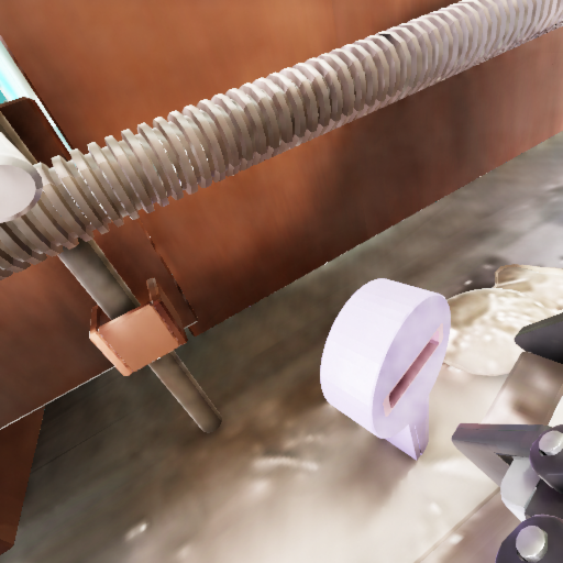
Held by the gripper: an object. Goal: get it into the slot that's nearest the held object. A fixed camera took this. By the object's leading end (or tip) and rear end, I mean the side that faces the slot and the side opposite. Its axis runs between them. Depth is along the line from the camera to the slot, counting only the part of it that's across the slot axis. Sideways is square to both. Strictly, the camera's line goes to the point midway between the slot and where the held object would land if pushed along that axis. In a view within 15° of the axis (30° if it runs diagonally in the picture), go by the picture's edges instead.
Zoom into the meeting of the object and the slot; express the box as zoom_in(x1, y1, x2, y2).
zoom_in(293, 240, 563, 510)
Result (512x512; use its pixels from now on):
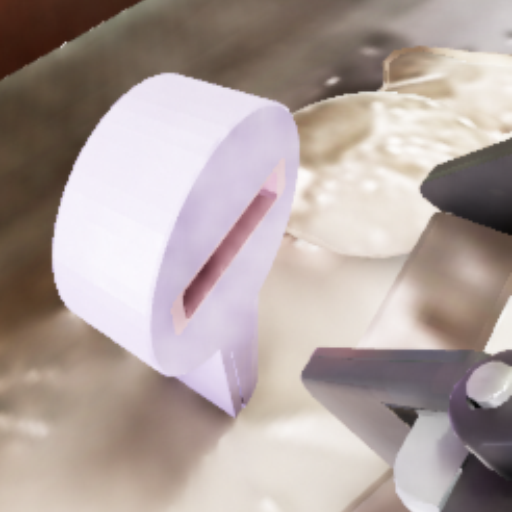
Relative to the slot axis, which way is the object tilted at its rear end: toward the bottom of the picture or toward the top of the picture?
Down
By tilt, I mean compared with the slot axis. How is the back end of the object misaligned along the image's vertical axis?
Tilted down
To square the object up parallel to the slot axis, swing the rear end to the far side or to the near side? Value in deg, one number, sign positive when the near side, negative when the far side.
-1
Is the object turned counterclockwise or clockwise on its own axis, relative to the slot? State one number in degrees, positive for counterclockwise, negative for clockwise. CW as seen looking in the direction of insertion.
9
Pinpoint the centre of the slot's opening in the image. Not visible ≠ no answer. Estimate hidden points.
x=233, y=241
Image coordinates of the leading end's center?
x=389, y=297
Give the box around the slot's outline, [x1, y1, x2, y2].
[181, 167, 277, 322]
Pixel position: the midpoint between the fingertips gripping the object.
x=414, y=308
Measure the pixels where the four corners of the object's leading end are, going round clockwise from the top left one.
x=436, y=204, x=433, y=229, x=338, y=396, x=337, y=377
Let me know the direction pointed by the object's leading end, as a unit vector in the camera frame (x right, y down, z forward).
[-0.63, -0.29, 0.72]
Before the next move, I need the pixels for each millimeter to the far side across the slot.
1.7
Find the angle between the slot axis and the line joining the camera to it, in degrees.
71°
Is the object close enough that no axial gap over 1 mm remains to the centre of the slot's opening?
No
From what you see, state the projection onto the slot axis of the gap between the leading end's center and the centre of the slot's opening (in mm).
28.5 mm
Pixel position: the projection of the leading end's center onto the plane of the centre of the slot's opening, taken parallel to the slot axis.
x=235, y=228
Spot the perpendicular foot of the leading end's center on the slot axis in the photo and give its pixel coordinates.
x=385, y=312
